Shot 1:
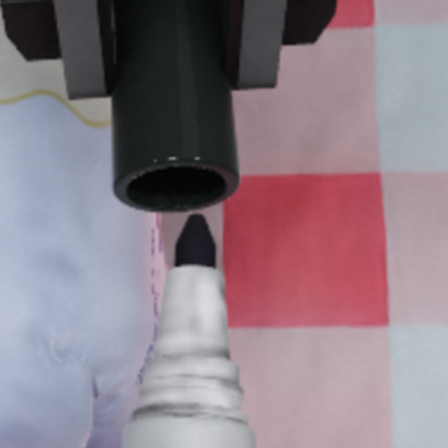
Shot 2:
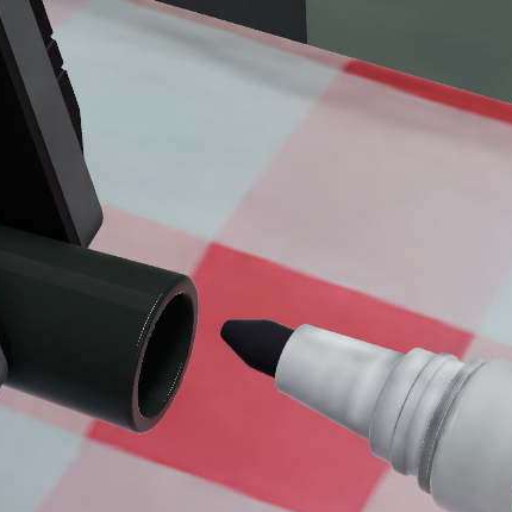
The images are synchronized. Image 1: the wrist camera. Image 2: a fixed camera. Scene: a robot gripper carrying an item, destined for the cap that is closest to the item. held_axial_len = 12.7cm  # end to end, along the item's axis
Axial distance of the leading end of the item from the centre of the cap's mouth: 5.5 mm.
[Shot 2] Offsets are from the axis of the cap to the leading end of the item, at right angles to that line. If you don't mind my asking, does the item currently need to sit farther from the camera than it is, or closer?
farther
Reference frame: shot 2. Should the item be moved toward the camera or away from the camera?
away from the camera
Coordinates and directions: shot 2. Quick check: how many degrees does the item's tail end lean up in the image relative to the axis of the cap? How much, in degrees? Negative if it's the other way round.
-5
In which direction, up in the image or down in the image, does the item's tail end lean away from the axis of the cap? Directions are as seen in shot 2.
Down
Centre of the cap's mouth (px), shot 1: [176, 188]
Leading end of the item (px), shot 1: [196, 215]
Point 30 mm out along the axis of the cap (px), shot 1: [189, 418]
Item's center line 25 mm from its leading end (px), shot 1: [190, 415]
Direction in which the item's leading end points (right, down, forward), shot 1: [0.05, -0.97, 0.22]
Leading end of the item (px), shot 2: [223, 328]
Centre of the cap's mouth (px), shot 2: [165, 355]
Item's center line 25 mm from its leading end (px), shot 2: [450, 424]
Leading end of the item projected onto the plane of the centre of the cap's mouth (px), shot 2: [172, 312]
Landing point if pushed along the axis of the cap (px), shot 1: [194, 173]
